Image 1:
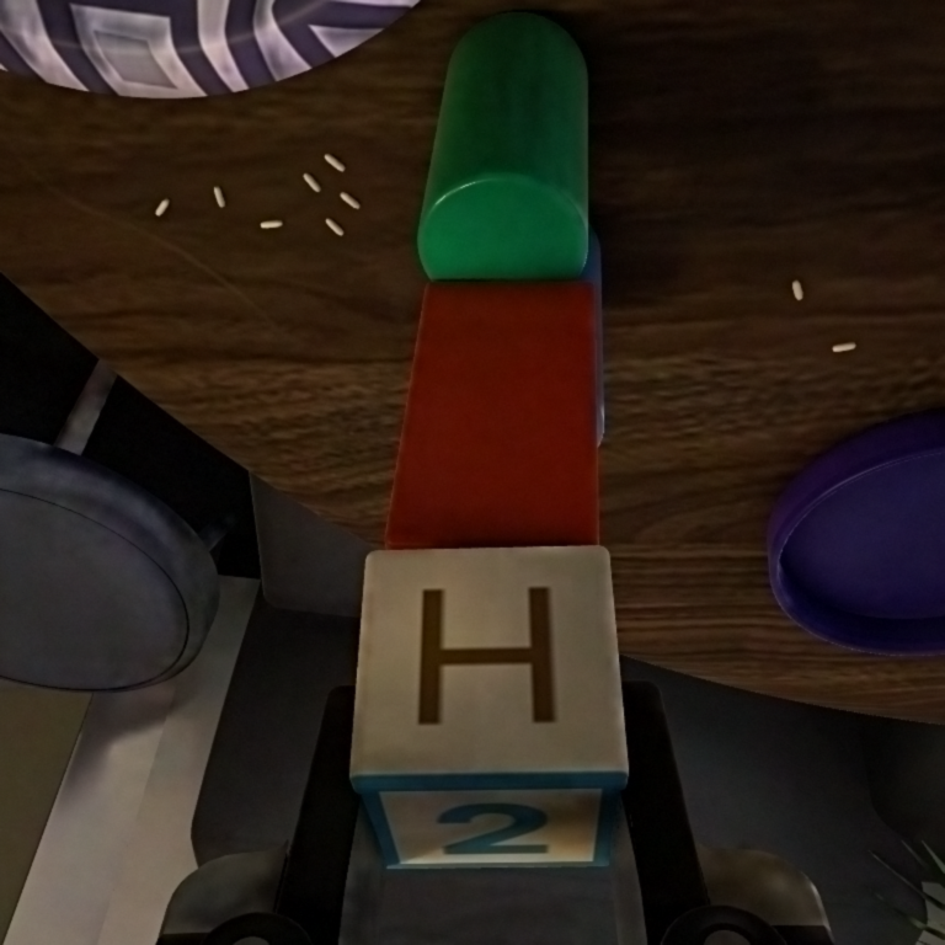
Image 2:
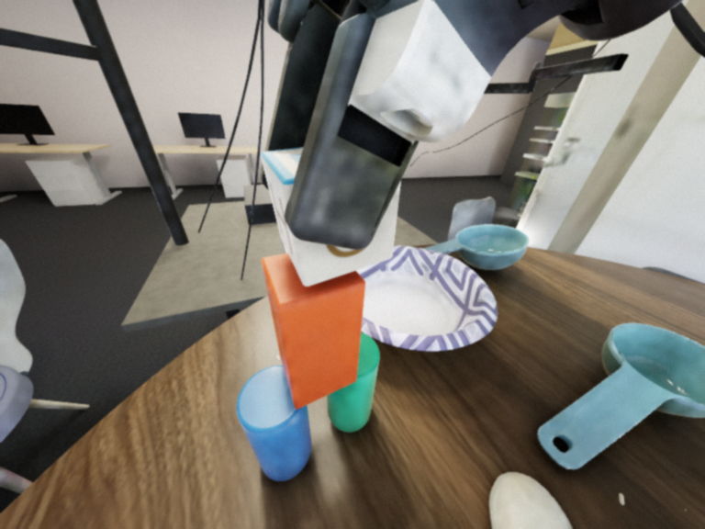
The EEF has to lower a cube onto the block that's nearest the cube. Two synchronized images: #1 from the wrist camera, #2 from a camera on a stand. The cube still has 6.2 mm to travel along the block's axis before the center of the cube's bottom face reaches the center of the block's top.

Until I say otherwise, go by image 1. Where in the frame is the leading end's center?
[490, 606]
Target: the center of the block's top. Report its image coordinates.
[494, 607]
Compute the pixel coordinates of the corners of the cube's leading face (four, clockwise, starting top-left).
[364, 546], [609, 540], [597, 657], [390, 661]
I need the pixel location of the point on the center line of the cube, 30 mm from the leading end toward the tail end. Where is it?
[492, 825]
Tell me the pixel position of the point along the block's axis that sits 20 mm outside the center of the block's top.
[486, 729]
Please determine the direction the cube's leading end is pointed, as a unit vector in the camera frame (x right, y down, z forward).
[0.00, -0.79, 0.61]
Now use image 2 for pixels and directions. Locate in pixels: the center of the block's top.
[310, 268]
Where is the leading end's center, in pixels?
[333, 248]
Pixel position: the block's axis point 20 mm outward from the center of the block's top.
[306, 214]
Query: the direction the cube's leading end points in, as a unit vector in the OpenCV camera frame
[0.02, 0.78, 0.62]
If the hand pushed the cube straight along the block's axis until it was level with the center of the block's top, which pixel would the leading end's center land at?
[333, 263]
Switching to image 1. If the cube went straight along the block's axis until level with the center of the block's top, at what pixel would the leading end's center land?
[493, 570]
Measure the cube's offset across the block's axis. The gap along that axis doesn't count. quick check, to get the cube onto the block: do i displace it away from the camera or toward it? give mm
away from the camera, 8.7 mm
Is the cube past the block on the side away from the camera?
No
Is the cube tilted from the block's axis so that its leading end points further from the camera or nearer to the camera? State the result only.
Nearer
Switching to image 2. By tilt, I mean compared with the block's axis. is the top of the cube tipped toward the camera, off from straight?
yes
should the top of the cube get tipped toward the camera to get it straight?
no
